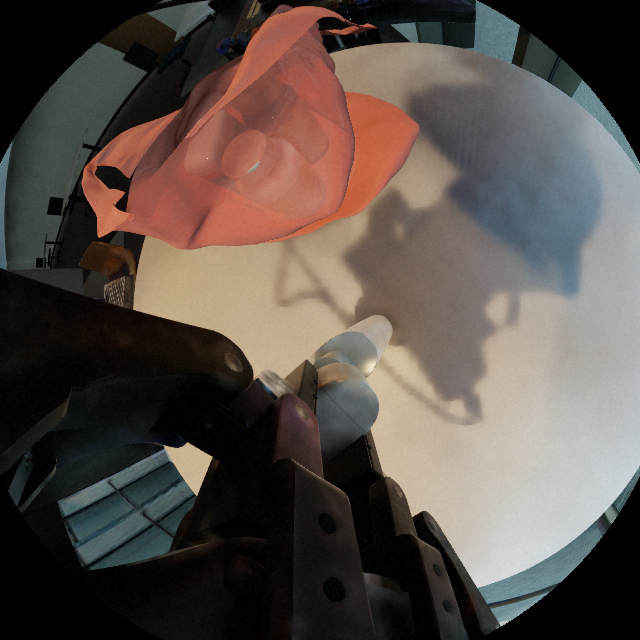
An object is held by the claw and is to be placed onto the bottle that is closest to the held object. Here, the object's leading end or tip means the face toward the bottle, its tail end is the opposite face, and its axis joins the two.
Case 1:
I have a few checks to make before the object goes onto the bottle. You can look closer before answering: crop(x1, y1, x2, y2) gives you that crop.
crop(230, 320, 400, 490)
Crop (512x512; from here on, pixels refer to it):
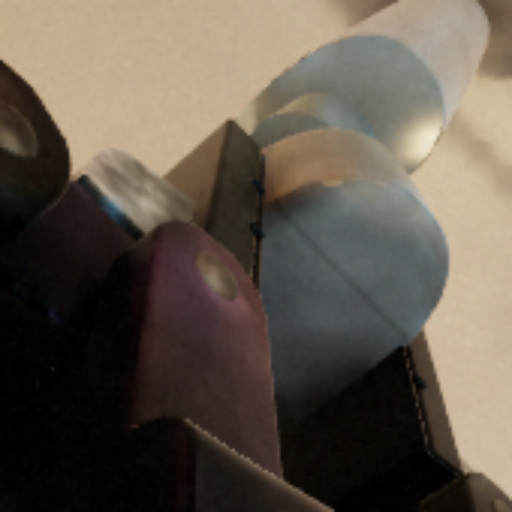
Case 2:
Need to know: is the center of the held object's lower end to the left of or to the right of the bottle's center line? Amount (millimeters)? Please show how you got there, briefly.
Leading end at (271, 258), bottle at (297, 168)
Gap along the axis ≈ 13.8 mm
Pushed straight on, it lands at (302, 222)
Its miss has a component of 6.4 px to the right
Scale that way ≈ 6.1 px/mm
Offset = 6.4 / 6.1 = 1.0 mm
Answer: 1.0 mm right
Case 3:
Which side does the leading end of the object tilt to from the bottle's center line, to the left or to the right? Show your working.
Leading end at (271, 258)
20 mm back along its center line: (276, 330)
If it were straight, that would be at (211, 327)
The difference has a component of 61.3 px to the right
At about 8.0 px/mm, that's 61.3 / 8.0 = 7.7 mm
Its tail end leans asin(7.7 / 20) = 23° that way, so its leading end points to the left
Answer: left
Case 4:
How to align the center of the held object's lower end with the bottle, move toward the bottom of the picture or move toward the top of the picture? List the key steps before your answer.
Leading end at (271, 258), bottle at (297, 168)
Gap along the axis ≈ 13.8 mm
Pushed straight on, it lands at (302, 222)
Its miss has a component of 53.6 px toward the bottom of the picture
Scale that way ≈ 5.87 px/mm
Offset = 53.6 / 5.87 = 9.1 mm
Answer: up
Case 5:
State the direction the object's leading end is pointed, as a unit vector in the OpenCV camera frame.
[-0.03, -0.09, 1.00]
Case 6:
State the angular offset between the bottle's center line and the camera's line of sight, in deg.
27
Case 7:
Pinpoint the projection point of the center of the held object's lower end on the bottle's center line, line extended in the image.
(264, 199)
